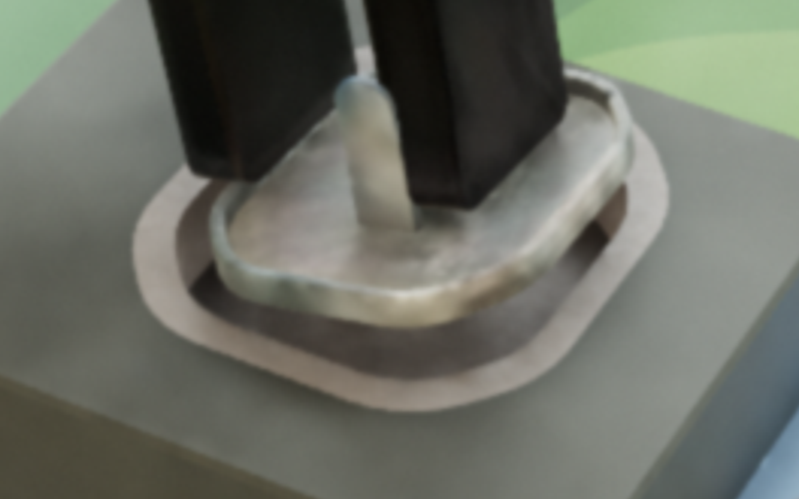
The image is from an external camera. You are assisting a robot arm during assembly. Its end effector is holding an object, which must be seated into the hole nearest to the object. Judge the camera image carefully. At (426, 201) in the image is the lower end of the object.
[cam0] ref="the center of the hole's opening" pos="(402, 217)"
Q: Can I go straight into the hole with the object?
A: Not yet. Swing the object's upper end 11° right and 7° towards the camera, pivoting on its lower end. Shift the object 2.1 mm left and 2.9 mm away from the camera. Then slide it straight in.
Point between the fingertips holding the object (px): (380, 148)
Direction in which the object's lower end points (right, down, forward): [0.18, 0.83, 0.53]
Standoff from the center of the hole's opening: 4.5 mm
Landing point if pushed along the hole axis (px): (424, 238)
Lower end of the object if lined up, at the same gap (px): (404, 180)
